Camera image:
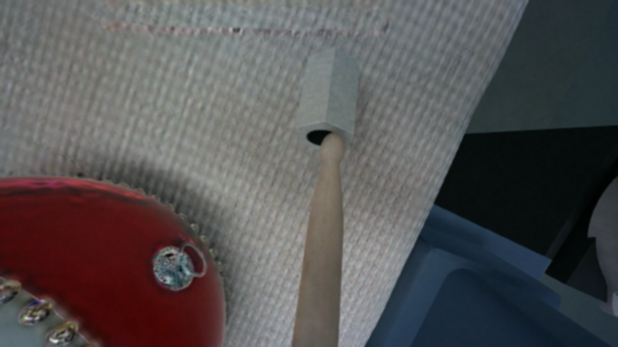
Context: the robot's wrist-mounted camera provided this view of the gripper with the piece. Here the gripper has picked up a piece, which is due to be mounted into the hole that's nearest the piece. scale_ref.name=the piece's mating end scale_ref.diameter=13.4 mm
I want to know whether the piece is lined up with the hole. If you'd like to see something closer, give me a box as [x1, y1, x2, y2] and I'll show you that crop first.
[300, 100, 420, 220]
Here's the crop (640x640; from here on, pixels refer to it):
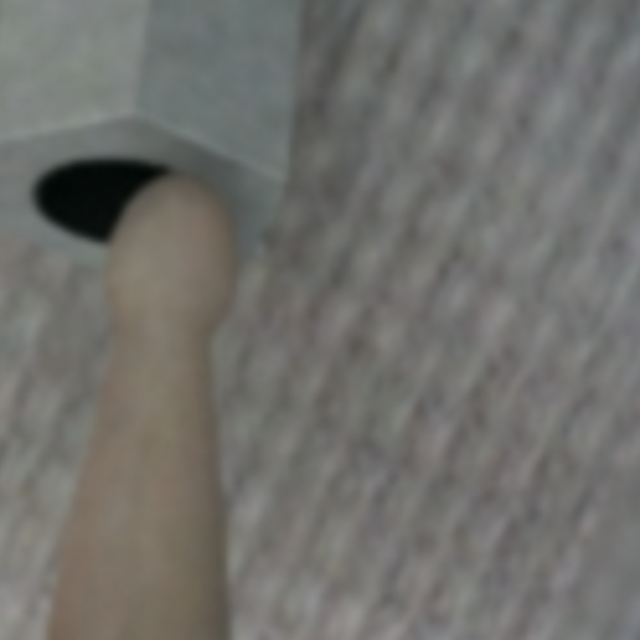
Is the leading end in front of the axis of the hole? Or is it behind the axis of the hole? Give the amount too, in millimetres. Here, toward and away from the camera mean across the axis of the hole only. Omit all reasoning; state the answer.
In front, 6.5 mm
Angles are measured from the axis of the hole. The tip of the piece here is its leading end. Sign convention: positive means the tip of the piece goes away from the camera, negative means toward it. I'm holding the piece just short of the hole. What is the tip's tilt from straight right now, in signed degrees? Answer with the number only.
13
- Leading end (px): (181, 187)
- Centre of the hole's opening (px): (125, 206)
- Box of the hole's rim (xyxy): [38, 161, 212, 245]
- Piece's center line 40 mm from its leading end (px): (147, 531)
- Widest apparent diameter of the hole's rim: 175 px
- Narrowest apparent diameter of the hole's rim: 82 px
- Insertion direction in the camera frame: [0.14, -0.94, 0.33]
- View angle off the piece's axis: 47°
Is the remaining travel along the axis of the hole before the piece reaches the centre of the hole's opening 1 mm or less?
Yes
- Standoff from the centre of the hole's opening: 0.5 mm
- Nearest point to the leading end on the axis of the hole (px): (124, 210)
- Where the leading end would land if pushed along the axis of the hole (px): (182, 182)
